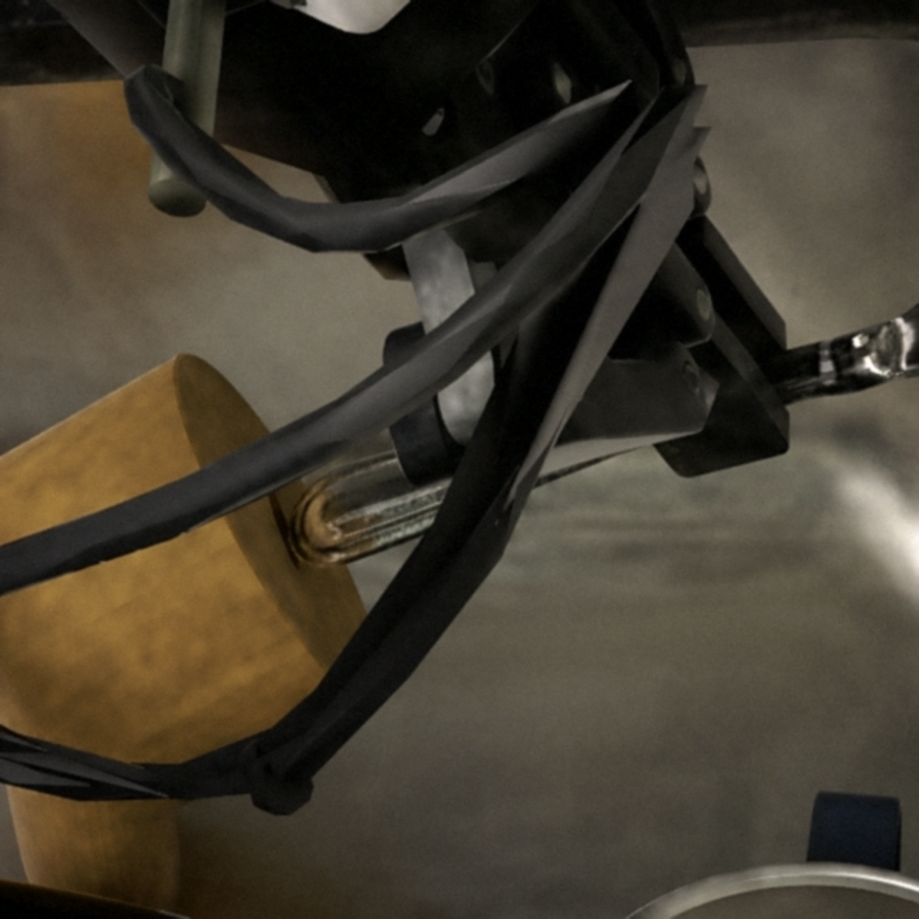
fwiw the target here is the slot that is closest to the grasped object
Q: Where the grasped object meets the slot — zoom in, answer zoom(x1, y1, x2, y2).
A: zoom(220, 410, 470, 660)
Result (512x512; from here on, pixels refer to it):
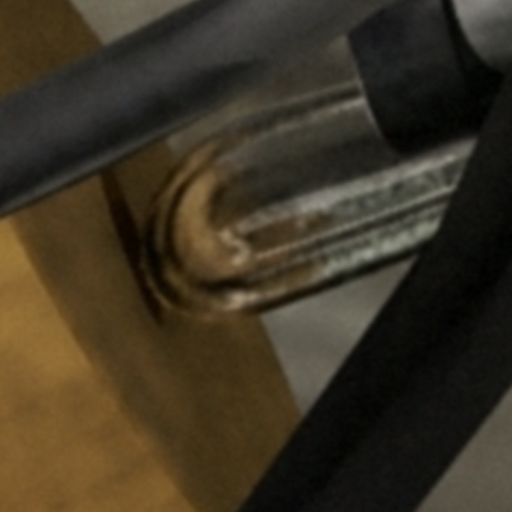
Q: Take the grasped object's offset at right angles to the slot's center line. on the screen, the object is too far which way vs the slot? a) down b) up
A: a
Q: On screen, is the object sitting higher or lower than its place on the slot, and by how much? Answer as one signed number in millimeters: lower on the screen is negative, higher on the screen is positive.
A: -1.4 mm
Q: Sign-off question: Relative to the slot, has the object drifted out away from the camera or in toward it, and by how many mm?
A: In toward the camera, 3.1 mm
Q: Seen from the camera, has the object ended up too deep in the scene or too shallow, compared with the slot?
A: Too shallow
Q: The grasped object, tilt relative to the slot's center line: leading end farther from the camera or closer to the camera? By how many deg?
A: 17° farther
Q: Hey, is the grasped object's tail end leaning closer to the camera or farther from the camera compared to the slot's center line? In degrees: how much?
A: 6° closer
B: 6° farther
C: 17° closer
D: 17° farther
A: C
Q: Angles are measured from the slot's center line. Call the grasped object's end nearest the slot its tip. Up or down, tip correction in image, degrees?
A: Down 11°
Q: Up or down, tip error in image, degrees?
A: Up 11°
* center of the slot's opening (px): (128, 234)
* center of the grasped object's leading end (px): (146, 242)
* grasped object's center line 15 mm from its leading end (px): (287, 199)
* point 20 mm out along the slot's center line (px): (316, 128)
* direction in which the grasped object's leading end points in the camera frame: [-0.87, 0.27, 0.42]
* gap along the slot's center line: 1.7 mm
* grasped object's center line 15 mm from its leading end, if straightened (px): (288, 162)
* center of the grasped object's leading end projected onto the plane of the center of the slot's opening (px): (129, 251)
